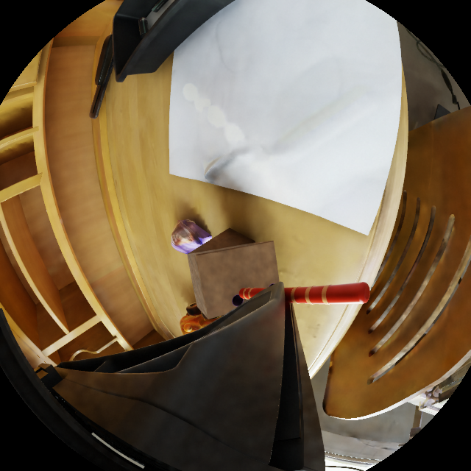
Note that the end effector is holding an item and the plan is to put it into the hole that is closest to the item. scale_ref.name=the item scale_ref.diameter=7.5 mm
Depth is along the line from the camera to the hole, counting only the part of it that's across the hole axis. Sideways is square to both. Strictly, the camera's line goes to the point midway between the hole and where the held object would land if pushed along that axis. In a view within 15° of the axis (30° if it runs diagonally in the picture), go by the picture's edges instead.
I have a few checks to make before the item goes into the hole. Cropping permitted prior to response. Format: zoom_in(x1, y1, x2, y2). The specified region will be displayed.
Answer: zoom_in(190, 250, 290, 350)
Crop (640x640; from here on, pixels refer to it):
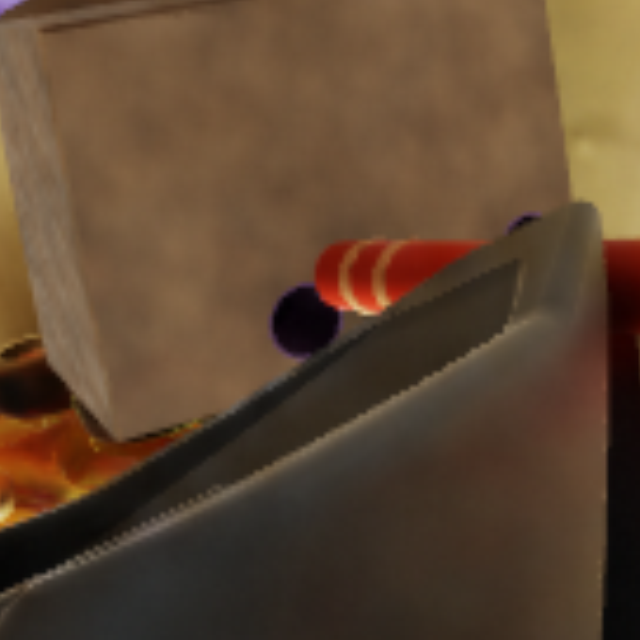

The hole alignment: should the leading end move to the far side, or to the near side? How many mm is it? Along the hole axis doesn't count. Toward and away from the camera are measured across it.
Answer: 4 mm to the far side

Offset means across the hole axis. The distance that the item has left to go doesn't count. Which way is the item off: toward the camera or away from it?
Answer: Toward the camera, 4 mm.

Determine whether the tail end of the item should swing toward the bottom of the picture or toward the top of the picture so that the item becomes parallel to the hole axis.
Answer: down

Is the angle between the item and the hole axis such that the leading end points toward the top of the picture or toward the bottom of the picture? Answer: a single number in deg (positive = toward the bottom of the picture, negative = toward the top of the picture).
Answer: 9
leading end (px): (339, 274)
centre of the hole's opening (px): (306, 321)
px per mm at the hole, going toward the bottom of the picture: 8.7
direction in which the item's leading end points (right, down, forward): [-0.43, 0.24, 0.87]
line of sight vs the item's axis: 28 degrees
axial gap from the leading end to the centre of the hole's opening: 10 mm
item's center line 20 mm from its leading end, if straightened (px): (440, 314)
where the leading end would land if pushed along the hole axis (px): (299, 258)
